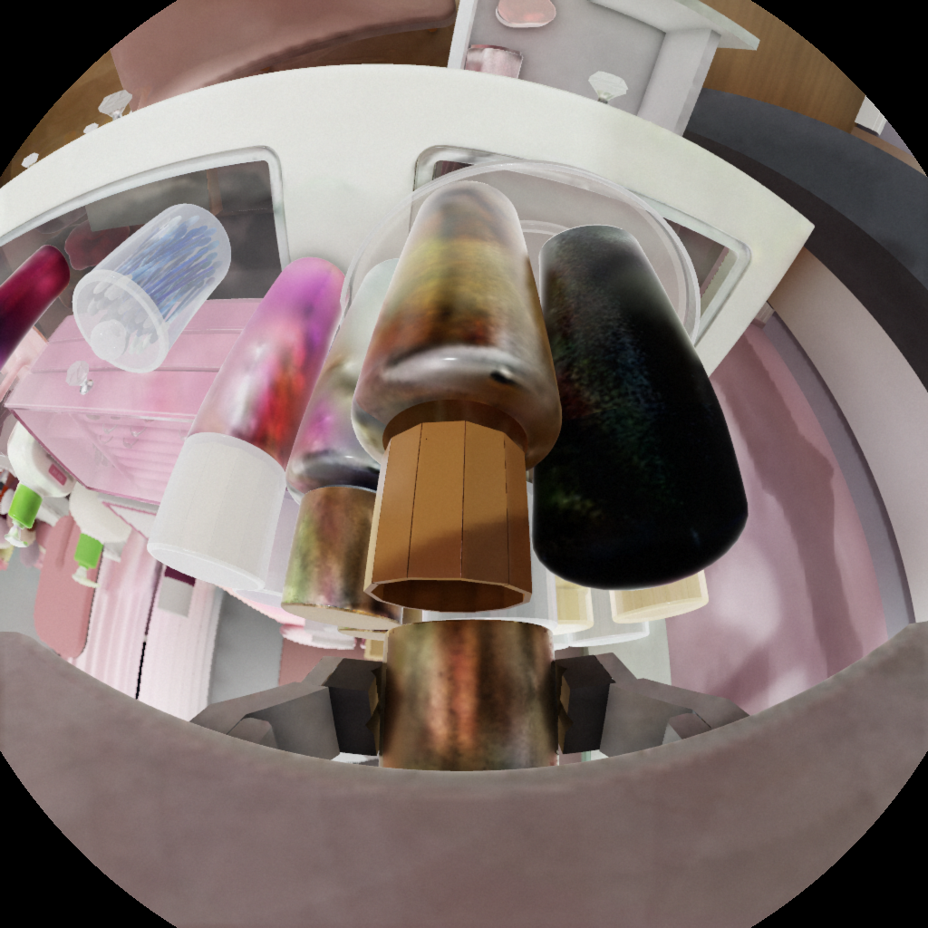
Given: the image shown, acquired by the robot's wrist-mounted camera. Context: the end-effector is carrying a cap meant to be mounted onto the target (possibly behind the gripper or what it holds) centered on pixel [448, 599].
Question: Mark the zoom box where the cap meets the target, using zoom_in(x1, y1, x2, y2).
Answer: zoom_in(330, 470, 650, 790)
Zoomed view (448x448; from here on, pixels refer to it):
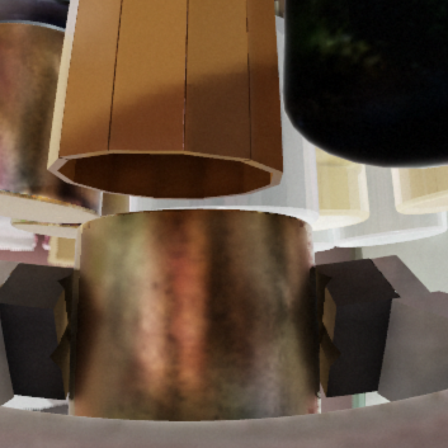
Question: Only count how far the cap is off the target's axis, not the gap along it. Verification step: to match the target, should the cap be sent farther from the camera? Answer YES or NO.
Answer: NO
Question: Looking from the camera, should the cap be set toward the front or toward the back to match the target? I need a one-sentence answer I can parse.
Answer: It should be set toward the front.
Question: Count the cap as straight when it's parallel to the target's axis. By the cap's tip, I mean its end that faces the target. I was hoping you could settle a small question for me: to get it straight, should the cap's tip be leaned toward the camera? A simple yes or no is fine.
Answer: Yes
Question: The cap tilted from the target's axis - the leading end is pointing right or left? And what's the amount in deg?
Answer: left, 1°
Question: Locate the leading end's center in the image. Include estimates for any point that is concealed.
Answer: [194, 237]
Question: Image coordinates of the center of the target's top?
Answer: [166, 181]
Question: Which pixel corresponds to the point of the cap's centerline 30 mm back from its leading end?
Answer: [195, 408]
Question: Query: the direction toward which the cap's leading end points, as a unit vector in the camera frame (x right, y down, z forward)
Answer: [0.00, -0.78, 0.62]
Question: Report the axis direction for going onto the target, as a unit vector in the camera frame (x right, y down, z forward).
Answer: [0.02, -0.84, 0.54]
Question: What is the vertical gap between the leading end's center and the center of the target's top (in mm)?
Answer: 6.6 mm
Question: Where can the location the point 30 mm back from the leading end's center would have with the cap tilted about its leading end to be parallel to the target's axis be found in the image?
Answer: [191, 405]
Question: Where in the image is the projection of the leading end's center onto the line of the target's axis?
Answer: [164, 225]
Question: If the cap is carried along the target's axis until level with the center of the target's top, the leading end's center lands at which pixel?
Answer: [195, 200]
